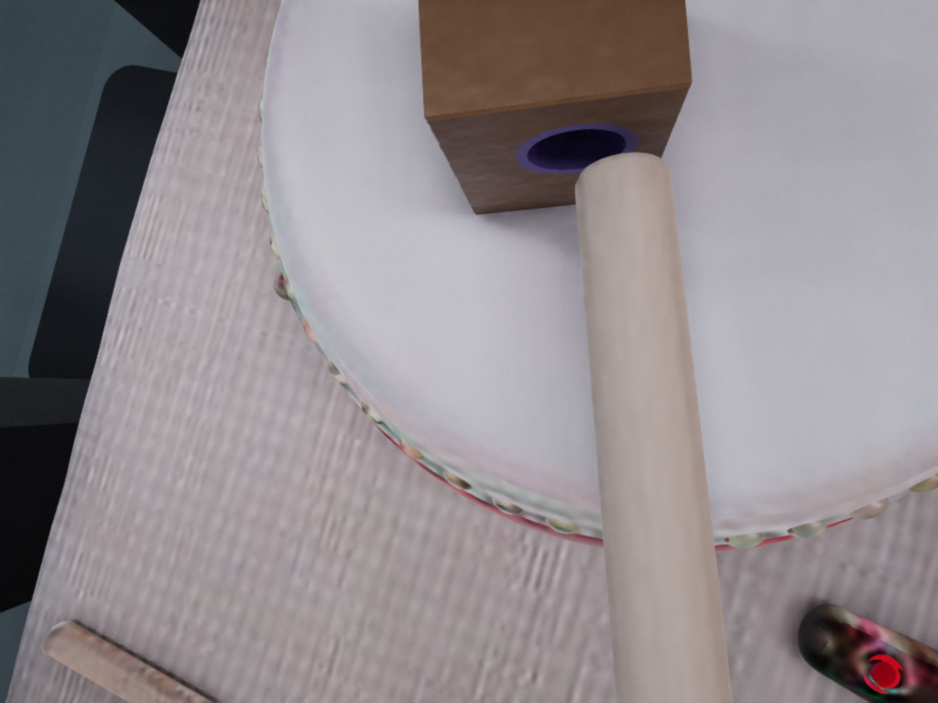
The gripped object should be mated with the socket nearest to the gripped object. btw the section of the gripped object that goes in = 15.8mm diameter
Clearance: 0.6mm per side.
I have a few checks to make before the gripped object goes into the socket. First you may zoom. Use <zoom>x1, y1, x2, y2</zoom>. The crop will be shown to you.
<zoom>420, 50, 840, 470</zoom>
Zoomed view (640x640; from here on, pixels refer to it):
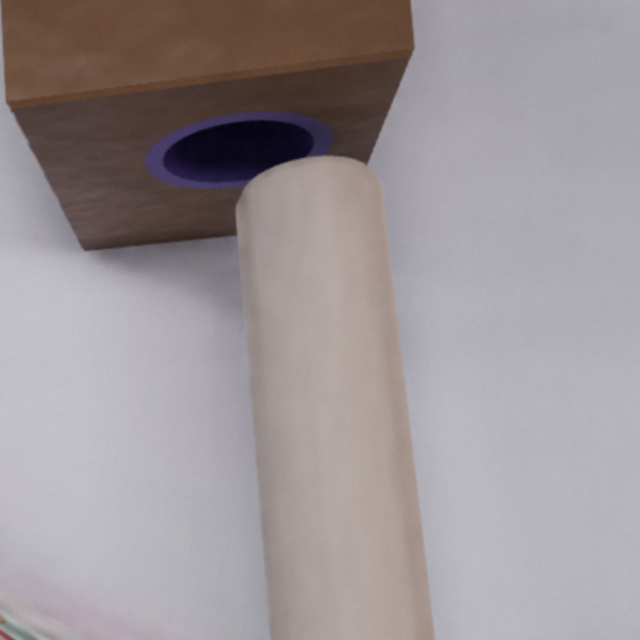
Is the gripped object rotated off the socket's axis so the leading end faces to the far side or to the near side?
far side
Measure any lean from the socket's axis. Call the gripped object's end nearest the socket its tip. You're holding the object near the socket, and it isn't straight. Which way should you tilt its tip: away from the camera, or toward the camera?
toward
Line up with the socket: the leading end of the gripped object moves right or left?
left
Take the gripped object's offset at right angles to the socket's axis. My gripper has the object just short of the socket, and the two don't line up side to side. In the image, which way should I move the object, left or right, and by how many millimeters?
Left, 7.2 mm
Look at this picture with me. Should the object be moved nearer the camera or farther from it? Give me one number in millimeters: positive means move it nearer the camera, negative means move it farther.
-0.8 mm
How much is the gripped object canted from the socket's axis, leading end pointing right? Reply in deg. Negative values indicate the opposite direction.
-1
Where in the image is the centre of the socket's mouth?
[237, 153]
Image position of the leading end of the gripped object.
[306, 185]
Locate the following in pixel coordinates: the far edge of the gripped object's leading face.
[306, 216]
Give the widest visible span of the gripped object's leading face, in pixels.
143 px
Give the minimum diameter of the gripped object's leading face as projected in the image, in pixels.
64 px
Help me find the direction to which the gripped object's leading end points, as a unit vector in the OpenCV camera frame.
[-0.04, -0.98, 0.20]
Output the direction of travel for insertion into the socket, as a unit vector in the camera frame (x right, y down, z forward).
[-0.05, -1.00, 0.07]
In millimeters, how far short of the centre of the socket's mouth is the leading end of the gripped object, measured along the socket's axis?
5.1 mm
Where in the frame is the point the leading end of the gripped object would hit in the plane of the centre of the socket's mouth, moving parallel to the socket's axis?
[302, 141]
